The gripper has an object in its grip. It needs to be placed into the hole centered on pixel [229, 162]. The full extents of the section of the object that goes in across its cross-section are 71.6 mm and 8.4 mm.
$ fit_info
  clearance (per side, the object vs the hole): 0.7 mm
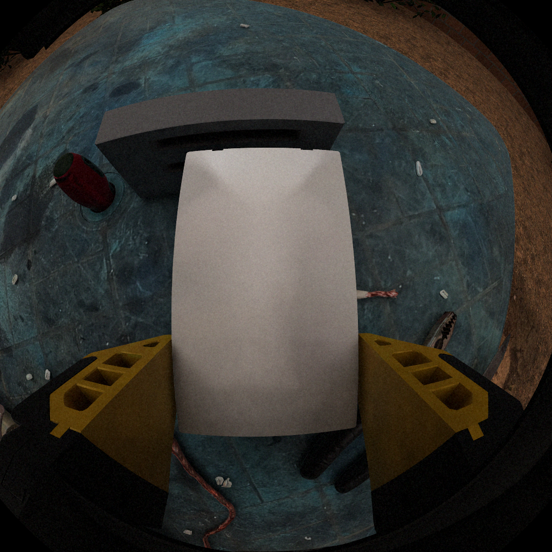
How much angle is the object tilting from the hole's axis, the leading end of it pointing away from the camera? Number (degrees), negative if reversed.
3

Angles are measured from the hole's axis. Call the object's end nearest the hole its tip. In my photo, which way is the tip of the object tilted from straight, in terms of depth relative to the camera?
Away from the camera

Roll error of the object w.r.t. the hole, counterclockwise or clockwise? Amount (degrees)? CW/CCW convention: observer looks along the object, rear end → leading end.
5° counterclockwise

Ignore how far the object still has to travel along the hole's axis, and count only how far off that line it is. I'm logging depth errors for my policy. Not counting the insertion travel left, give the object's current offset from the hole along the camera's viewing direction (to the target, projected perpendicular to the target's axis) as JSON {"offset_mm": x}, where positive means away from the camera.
{"offset_mm": -25.2}

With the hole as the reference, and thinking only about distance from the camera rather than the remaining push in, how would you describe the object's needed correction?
Further from the camera
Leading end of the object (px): x=262, y=151
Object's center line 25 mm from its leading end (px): x=262, y=197
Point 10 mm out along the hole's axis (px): x=229, y=176
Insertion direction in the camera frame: [-0.10, -0.99, 0.12]
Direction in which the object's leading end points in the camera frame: [-0.03, -0.99, 0.17]
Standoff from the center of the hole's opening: 12.7 mm
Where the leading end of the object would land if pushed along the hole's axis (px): x=260, y=132
